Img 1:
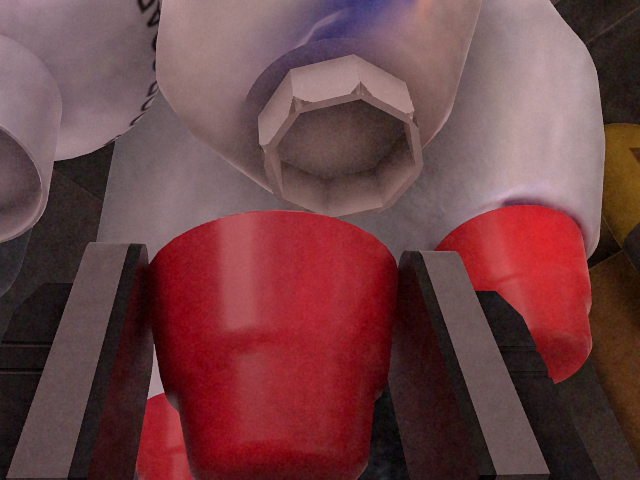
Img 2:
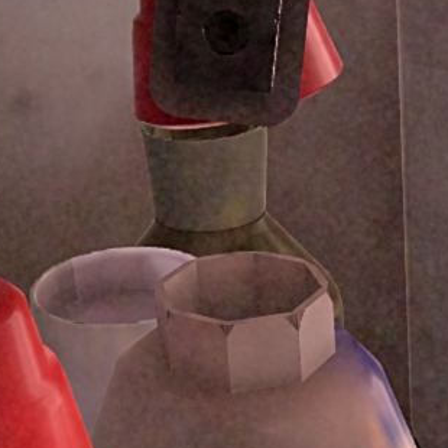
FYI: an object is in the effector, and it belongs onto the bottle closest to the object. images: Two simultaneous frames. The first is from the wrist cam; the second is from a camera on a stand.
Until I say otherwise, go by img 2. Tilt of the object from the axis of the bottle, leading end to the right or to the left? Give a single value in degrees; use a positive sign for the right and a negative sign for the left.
10
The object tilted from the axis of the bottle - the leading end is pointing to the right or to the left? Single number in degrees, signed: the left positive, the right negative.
-10
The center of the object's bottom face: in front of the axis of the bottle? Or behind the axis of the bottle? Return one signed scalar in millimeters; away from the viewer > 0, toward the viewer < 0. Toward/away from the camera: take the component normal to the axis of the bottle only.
13.4
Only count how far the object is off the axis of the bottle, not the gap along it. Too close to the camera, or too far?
Too far.
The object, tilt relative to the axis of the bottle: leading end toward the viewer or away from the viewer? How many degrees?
1° toward
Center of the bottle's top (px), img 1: (344, 163)
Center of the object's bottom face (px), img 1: (273, 283)
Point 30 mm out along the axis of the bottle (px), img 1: (369, 294)
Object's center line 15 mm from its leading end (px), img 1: (276, 382)
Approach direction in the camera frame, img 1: [-0.09, -0.70, 0.71]
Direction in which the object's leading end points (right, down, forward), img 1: [-0.07, -0.81, 0.59]
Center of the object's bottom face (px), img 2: (238, 93)
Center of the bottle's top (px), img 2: (241, 285)
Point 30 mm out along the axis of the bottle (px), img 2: (228, 106)
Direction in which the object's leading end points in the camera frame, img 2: [0.25, 0.94, 0.22]
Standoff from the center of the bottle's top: 28.1 mm
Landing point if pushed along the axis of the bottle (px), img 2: (249, 251)
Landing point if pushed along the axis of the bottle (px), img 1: (265, 159)
